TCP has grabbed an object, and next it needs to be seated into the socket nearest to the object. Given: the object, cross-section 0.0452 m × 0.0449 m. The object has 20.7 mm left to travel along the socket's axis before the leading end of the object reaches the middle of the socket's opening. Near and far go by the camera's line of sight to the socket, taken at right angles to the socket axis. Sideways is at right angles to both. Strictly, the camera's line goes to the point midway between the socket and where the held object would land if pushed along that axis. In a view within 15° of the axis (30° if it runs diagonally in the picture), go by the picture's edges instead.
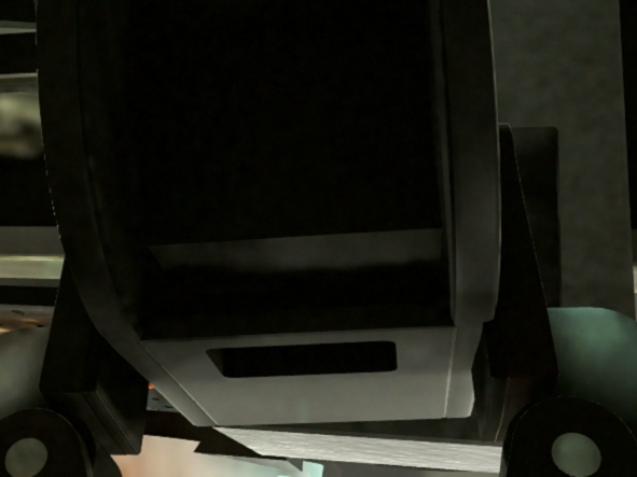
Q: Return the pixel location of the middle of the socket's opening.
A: (429, 242)
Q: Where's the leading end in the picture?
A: (324, 289)
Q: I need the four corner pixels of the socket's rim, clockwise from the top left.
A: (317, 132), (558, 126), (563, 373), (298, 361)
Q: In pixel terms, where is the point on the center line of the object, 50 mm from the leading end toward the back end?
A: (291, 162)
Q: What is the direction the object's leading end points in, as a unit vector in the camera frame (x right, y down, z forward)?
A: [0.16, 0.43, 0.89]
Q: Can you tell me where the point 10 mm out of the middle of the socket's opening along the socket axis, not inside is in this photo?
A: (423, 223)
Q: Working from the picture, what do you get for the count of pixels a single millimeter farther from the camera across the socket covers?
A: 5.0
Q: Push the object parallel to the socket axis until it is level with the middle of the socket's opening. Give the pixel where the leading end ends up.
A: (346, 321)
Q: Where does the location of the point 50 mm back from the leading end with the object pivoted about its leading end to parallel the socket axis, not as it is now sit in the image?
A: (243, 172)
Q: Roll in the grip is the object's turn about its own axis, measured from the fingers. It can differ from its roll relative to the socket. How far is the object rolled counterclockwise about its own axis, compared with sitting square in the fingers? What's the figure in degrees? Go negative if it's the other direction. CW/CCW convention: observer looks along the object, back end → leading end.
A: 1
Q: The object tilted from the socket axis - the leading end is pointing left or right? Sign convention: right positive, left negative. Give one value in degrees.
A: -7
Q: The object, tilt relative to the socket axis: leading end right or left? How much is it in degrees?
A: Left, 7 degrees
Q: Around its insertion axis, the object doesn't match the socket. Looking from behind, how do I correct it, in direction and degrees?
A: Clockwise by 7°
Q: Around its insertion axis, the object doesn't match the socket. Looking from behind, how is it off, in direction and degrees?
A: Counter-clockwise by 7°
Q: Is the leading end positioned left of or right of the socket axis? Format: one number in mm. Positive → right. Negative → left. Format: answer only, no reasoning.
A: -20.8
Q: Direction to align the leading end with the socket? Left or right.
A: Right
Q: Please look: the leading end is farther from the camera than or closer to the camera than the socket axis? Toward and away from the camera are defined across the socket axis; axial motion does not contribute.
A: Closer
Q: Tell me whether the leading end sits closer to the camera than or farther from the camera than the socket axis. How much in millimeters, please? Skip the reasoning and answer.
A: Closer, 7.2 mm
